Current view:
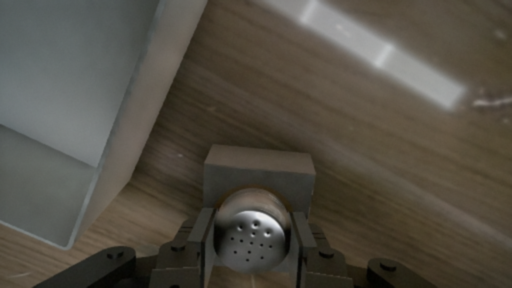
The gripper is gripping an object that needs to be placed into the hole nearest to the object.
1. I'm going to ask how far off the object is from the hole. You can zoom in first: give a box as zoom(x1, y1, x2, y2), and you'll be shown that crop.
zoom(180, 148, 320, 288)
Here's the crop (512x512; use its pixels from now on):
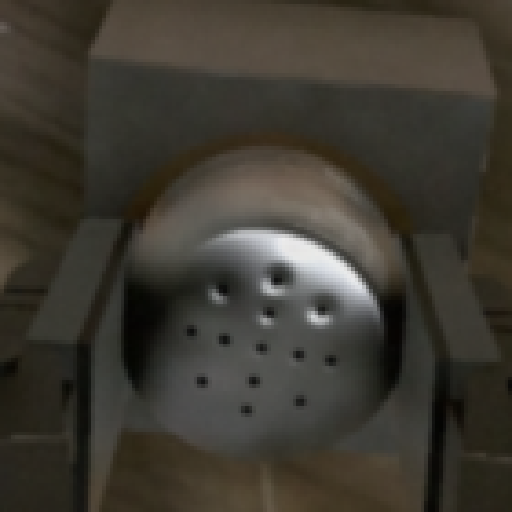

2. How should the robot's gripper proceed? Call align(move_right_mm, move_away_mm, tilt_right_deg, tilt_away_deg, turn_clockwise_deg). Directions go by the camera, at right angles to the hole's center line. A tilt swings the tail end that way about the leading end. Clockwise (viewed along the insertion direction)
align(0.2, 3.7, -1, 10, 0)

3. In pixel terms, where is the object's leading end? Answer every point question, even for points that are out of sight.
(266, 270)

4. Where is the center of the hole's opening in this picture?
(267, 268)

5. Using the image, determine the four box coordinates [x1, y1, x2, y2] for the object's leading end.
[137, 146, 395, 388]

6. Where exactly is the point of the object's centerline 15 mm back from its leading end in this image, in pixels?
(263, 324)

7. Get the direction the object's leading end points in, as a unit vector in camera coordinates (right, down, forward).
[0.02, -0.20, 0.98]

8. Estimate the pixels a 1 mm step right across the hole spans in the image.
7.5

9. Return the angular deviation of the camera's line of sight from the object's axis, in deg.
24°

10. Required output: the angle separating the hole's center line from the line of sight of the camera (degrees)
34°

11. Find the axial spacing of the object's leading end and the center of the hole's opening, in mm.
5.7 mm

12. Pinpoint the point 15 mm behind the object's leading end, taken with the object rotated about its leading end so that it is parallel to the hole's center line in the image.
(260, 343)

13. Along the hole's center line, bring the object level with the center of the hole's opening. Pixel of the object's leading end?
(268, 245)

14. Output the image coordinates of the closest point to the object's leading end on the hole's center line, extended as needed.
(265, 294)

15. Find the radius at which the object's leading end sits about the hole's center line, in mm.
3.7 mm
